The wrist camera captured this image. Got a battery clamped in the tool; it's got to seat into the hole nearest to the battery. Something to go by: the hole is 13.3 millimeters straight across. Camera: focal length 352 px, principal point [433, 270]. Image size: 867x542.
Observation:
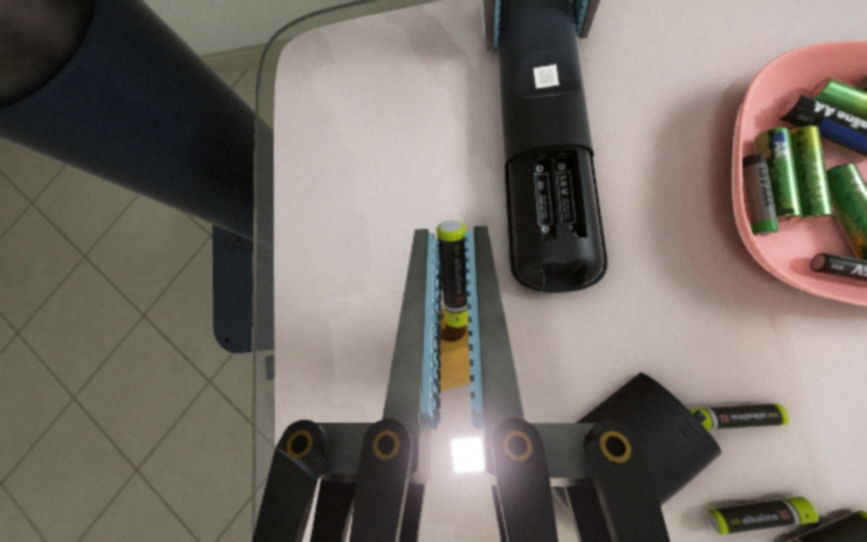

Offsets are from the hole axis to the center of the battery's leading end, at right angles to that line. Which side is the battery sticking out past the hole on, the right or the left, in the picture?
right
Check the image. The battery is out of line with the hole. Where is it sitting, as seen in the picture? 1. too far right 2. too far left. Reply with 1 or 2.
1
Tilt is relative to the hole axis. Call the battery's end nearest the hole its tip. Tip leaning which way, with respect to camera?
Toward the camera.
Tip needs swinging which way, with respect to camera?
Away from the camera.
